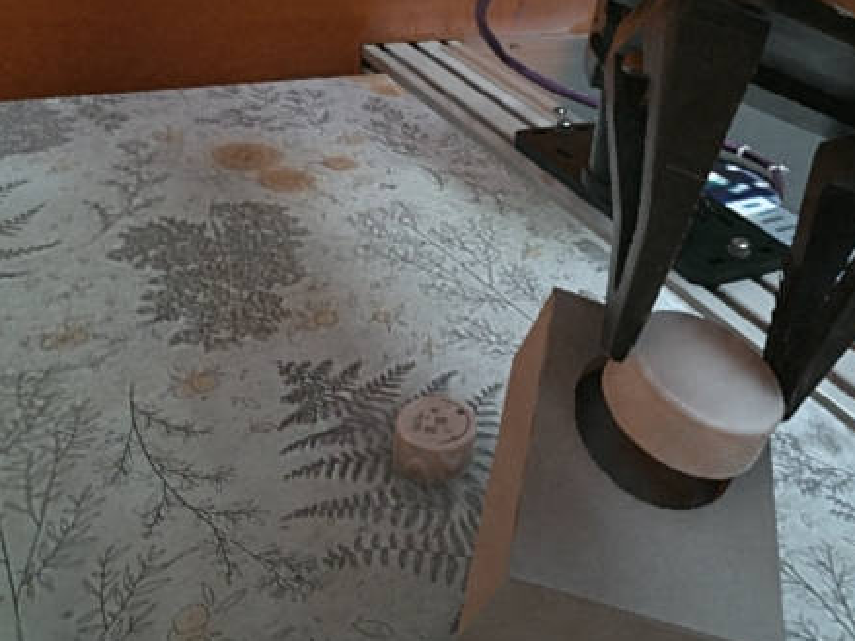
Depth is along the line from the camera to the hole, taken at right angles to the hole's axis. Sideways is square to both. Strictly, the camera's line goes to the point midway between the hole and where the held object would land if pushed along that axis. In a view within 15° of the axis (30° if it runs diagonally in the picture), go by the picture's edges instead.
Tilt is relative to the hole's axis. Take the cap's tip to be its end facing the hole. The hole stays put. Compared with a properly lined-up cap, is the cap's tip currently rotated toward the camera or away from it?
The tip is rotated 11° toward the camera.
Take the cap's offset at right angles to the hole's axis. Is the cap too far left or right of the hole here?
right
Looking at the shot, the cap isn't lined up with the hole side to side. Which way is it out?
Right
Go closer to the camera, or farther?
Closer.
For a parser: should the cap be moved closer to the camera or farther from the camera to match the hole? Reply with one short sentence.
It should be moved closer to the camera.
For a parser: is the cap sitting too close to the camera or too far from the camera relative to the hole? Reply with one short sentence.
It is too far from the camera.
